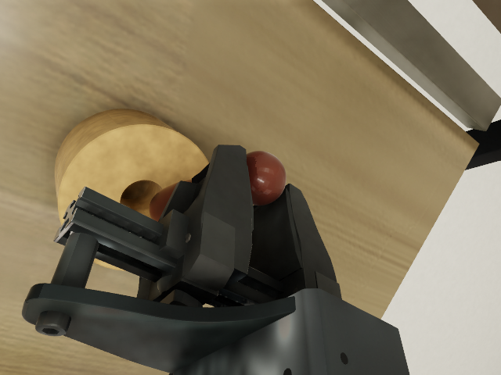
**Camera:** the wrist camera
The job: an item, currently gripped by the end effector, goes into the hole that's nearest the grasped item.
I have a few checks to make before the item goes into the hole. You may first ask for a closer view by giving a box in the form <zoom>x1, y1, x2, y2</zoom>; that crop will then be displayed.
<zoom>90, 150, 230, 290</zoom>
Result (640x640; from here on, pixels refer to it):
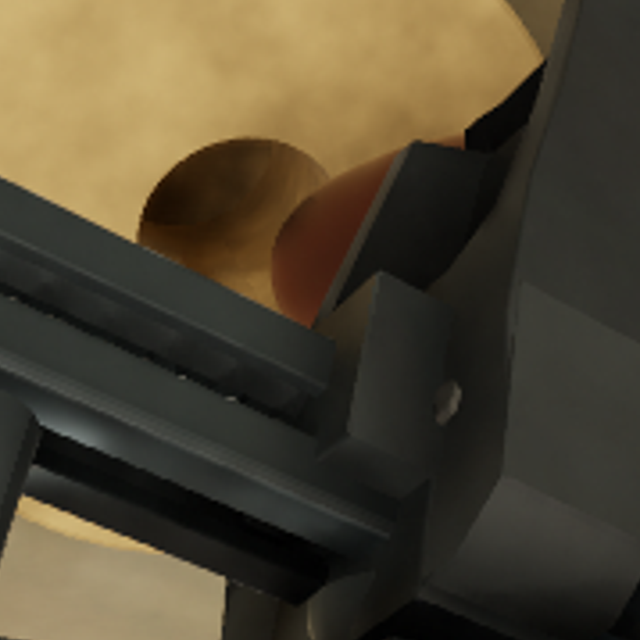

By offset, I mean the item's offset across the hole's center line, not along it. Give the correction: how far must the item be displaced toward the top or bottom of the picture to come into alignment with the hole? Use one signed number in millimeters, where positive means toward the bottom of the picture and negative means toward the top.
-3 mm

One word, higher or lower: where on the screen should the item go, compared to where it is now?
higher

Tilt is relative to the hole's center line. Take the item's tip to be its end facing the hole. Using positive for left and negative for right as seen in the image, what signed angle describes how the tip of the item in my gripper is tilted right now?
18°

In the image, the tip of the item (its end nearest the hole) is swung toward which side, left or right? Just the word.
left

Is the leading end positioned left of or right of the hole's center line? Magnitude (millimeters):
right, 8 mm

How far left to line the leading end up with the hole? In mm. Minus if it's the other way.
8

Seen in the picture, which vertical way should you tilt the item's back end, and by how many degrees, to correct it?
Down, 26°

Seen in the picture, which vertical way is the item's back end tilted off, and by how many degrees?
Up, 26°
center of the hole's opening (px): (244, 237)
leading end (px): (345, 276)
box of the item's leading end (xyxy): [266, 191, 419, 361]
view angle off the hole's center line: 23°
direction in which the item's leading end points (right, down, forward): [-0.64, 0.21, 0.74]
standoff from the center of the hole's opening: 6 mm
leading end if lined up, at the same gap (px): (258, 259)
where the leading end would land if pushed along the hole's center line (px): (328, 253)
